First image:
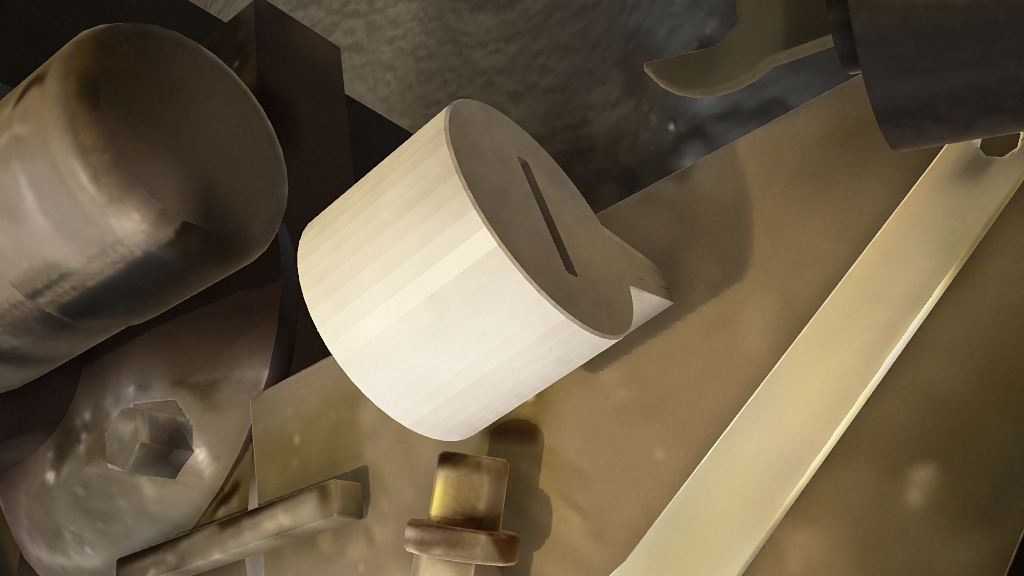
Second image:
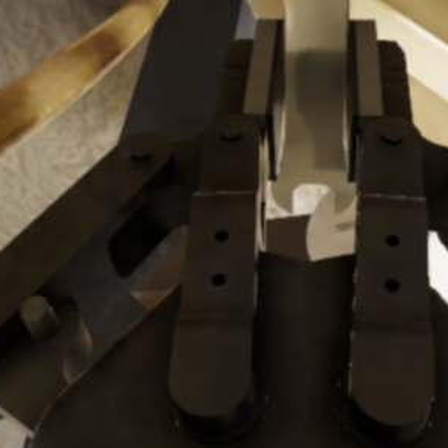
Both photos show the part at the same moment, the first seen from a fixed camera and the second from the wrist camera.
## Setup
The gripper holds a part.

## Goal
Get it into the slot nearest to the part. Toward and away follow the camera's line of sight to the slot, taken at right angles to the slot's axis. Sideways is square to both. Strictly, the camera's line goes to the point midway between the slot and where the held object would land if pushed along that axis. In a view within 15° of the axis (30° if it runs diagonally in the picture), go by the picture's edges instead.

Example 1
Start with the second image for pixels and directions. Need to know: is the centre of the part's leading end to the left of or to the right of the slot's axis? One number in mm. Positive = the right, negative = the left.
-13.2

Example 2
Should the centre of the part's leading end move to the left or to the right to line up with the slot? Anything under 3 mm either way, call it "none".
right

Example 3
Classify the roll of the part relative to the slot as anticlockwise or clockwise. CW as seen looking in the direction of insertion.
anticlockwise

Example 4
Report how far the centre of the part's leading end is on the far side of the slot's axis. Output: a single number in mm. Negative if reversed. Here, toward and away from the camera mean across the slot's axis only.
-13.8

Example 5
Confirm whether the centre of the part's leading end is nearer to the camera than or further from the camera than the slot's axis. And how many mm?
13.8 mm nearer

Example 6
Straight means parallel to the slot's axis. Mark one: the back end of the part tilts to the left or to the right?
right

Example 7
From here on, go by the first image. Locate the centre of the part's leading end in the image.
x=647, y=28

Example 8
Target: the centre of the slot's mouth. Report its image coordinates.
x=546, y=214

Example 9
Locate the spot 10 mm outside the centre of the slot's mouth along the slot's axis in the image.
x=588, y=183

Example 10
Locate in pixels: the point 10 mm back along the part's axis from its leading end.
x=707, y=13

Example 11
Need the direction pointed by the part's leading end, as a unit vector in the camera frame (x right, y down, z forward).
[-0.85, 0.09, 0.52]

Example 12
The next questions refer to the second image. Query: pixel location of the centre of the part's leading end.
x=313, y=211

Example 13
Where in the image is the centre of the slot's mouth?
x=368, y=220

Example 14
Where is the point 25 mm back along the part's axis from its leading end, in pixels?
x=314, y=159

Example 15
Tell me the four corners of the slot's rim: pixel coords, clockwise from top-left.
x=334, y=224, x=403, y=207, x=404, y=216, x=334, y=233

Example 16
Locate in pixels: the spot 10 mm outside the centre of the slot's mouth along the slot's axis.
x=357, y=206

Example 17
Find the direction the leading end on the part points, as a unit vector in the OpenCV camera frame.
[0.03, 0.66, 0.75]

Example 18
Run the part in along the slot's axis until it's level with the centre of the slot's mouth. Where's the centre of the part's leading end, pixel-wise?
x=358, y=265

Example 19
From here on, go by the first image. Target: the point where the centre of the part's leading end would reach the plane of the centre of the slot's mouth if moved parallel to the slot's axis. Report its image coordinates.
x=479, y=163
